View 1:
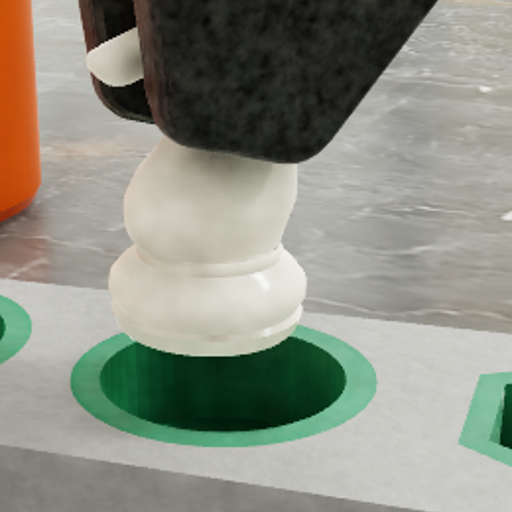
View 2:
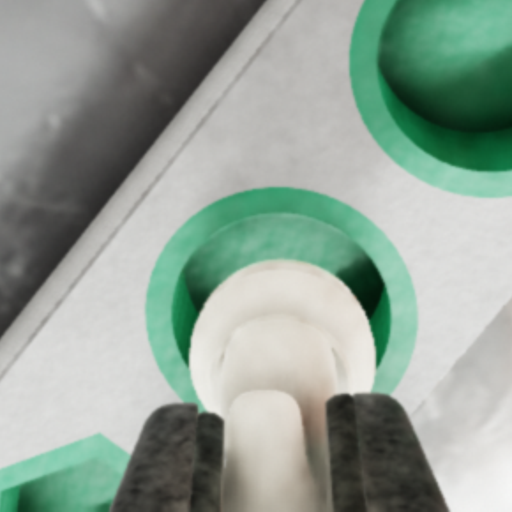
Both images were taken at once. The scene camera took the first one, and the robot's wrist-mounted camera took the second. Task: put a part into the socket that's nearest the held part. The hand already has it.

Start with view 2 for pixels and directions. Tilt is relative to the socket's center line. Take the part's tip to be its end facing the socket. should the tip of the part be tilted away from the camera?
yes

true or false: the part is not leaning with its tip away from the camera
true

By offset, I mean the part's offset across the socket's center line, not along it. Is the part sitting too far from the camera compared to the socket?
No
